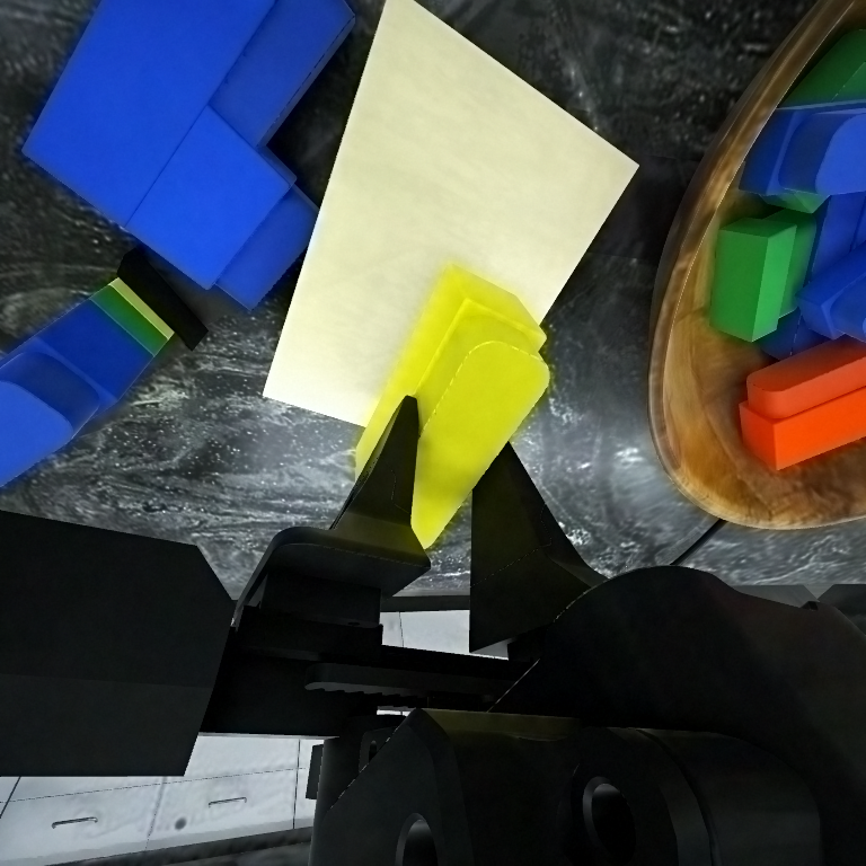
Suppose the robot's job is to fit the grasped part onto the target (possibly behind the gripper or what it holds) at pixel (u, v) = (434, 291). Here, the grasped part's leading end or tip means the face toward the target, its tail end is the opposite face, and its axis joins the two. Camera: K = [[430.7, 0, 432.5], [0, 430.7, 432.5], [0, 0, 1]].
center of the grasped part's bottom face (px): (429, 379)
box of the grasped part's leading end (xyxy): [356, 261, 518, 465]
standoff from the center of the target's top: 25.5 mm
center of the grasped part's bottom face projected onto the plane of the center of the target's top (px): (421, 354)
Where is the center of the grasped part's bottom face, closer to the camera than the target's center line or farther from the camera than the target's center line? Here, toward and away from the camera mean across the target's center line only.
farther
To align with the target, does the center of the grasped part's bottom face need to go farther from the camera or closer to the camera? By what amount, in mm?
26.5 mm closer
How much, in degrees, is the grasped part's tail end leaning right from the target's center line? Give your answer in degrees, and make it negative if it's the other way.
-3
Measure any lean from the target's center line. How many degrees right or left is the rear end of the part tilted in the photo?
3° left.
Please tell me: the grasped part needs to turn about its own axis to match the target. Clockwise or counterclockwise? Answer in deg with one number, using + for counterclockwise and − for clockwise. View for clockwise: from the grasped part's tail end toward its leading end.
0
